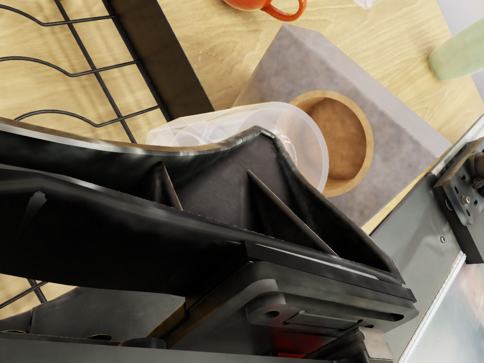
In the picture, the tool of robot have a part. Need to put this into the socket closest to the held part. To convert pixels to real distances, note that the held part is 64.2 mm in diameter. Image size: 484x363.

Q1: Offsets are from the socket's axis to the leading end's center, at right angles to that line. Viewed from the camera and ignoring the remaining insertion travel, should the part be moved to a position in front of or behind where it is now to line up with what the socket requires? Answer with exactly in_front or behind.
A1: behind
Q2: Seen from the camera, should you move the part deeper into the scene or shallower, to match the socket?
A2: Deeper
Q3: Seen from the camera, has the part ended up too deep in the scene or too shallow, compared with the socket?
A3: Too shallow
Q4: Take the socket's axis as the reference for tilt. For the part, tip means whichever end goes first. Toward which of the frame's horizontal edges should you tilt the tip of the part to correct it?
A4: Toward the top edge
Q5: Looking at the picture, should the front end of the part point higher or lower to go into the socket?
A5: higher
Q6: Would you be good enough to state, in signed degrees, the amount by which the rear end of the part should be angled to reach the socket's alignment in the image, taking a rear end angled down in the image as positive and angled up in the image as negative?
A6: +4.4°
